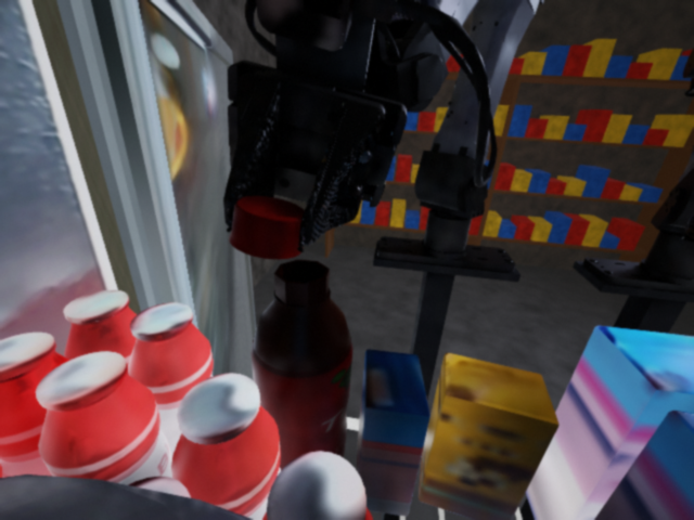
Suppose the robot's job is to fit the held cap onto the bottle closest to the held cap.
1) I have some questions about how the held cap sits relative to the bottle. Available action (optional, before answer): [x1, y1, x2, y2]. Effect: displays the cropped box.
[170, 120, 400, 350]
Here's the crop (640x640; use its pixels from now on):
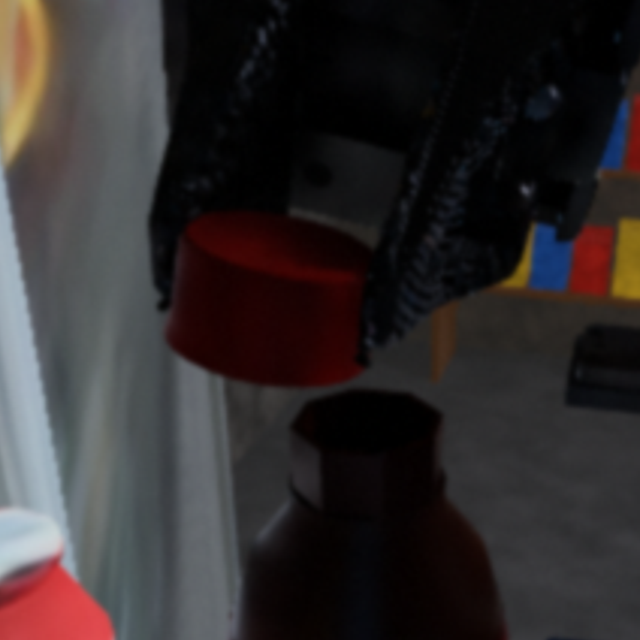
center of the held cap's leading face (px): (270, 340)
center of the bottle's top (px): (368, 420)
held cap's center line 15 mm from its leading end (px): (284, 247)
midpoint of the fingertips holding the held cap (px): (269, 294)
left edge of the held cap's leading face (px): (164, 325)
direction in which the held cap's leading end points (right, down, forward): [-0.24, 0.88, 0.41]
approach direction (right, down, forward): [-0.05, 0.91, 0.42]
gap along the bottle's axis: 14 mm
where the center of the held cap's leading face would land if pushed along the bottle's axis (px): (275, 418)
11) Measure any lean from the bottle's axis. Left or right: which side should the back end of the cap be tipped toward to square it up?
Left
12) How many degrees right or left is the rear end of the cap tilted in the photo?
10.5° right.
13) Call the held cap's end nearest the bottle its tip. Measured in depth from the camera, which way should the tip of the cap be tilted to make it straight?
Toward the camera
